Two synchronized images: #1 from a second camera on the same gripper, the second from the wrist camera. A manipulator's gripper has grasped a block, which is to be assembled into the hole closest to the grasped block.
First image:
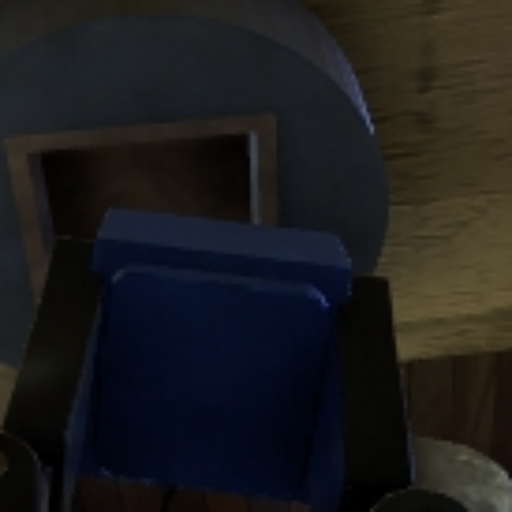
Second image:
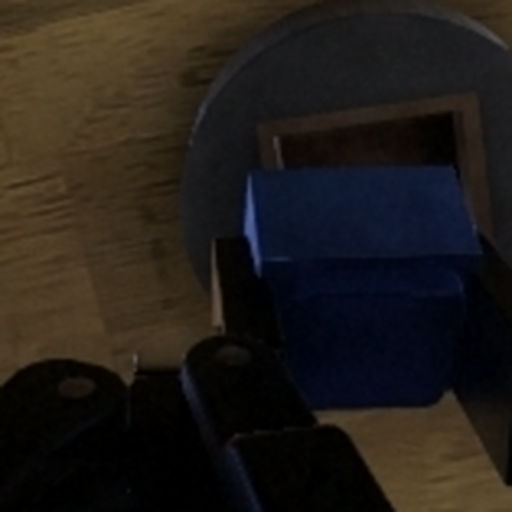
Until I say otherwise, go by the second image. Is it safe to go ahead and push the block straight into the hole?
Not yet. Tilt the block's rear end 24° closer to the camera, pivoting on its leading end. Twist it 11° counterclockwise, as seen from its rear end. Move the block 7.3 mm right and 3.6 mm farther from the camera. Then slide it straight in.
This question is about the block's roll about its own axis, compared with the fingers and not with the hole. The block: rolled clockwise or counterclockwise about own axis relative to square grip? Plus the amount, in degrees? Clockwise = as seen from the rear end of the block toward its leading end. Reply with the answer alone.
Counterclockwise, 1°
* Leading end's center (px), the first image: (208, 329)
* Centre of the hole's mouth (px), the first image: (150, 234)
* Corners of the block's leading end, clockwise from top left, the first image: (108, 206), (338, 233), (304, 447), (86, 419)
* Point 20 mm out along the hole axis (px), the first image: (154, 320)
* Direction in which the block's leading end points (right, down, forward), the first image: [0.07, -0.25, 0.96]
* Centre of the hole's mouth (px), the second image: (379, 210)
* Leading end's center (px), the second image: (341, 238)
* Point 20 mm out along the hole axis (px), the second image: (389, 253)
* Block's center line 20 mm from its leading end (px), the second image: (361, 335)
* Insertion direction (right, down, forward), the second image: [0.10, -0.25, 0.96]
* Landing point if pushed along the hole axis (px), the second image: (335, 198)
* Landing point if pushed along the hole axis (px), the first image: (200, 247)
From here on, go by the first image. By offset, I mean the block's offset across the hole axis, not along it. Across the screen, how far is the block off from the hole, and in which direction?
7.5 mm to the right
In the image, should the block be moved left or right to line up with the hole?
Left
